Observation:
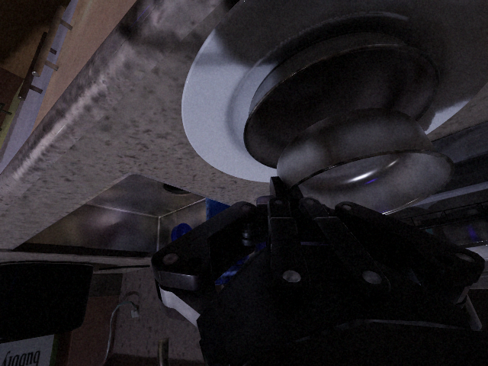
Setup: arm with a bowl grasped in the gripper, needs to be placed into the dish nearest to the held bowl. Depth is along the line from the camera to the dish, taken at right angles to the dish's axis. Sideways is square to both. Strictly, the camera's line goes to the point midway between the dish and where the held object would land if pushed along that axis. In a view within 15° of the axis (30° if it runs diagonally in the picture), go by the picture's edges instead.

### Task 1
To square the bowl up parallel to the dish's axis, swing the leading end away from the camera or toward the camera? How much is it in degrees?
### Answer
5.0° toward
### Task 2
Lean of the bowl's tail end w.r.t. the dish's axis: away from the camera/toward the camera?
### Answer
toward
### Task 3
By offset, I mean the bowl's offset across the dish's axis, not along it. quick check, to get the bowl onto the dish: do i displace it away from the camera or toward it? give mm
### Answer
toward the camera, 16.6 mm
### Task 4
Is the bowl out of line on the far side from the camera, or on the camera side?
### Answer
On the far side from the camera, 16.6 mm.
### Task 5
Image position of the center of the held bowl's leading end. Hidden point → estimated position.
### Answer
(339, 151)
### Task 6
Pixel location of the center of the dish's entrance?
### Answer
(331, 129)
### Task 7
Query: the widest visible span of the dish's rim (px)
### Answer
196
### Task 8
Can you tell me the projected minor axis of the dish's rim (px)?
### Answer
100
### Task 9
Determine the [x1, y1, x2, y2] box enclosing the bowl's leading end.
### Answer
[282, 107, 404, 180]
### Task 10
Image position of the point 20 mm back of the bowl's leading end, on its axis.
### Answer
(346, 172)
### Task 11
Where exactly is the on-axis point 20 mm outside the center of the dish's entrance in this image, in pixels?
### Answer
(338, 152)
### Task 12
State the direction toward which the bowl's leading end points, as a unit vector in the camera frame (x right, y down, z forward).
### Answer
[-0.07, -0.87, 0.50]
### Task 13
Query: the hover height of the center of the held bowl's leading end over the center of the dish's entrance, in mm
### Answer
11.1
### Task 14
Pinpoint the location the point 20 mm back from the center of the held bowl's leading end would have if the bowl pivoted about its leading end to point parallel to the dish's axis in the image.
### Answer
(346, 174)
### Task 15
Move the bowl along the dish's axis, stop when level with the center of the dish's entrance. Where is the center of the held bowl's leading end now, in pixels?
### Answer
(335, 140)
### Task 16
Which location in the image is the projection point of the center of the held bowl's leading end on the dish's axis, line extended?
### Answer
(335, 142)
